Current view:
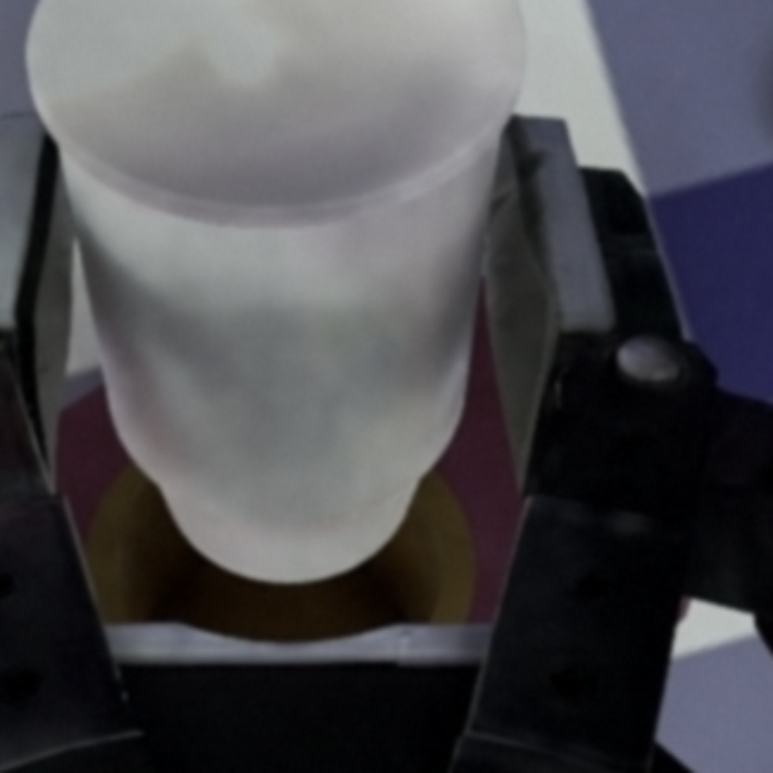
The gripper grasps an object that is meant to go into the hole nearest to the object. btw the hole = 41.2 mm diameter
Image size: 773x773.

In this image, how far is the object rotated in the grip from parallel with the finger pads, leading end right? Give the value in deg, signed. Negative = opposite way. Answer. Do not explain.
2
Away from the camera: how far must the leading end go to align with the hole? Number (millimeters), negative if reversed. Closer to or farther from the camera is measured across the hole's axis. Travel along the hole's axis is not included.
1
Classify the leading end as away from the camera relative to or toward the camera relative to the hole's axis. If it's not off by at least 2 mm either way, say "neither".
neither
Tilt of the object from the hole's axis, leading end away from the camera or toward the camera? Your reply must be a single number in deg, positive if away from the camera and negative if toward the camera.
-1
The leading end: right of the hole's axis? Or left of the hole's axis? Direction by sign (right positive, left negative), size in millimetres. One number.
1
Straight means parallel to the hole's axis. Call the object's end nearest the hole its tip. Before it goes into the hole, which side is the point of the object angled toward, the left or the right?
It's angled toward the right.
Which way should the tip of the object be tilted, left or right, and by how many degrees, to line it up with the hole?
Left, 2 degrees
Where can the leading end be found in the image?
(289, 490)
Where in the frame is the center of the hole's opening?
(280, 558)
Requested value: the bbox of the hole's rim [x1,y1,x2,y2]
[117, 428, 443, 704]
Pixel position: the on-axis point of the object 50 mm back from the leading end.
(281, 191)
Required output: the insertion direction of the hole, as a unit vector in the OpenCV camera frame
[-0.02, 0.64, 0.77]
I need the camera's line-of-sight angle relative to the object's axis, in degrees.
36°
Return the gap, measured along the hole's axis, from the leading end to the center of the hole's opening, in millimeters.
16 mm
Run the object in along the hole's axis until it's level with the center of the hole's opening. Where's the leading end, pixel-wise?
(287, 562)
